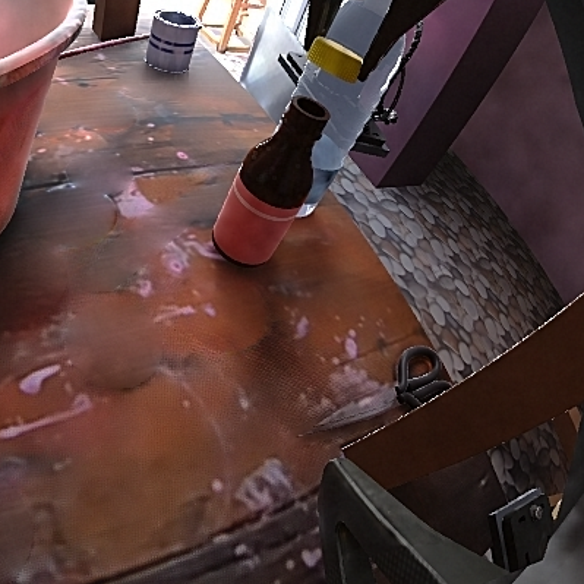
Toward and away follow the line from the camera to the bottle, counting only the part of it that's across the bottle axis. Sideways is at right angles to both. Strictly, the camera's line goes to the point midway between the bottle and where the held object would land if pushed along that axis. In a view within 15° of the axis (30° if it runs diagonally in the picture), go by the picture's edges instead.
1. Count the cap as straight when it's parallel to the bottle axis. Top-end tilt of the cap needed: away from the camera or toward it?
The top end needs tilting 10° toward the camera.
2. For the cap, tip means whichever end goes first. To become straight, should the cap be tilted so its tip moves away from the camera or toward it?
It should be tilted so its tip moves away from the camera.
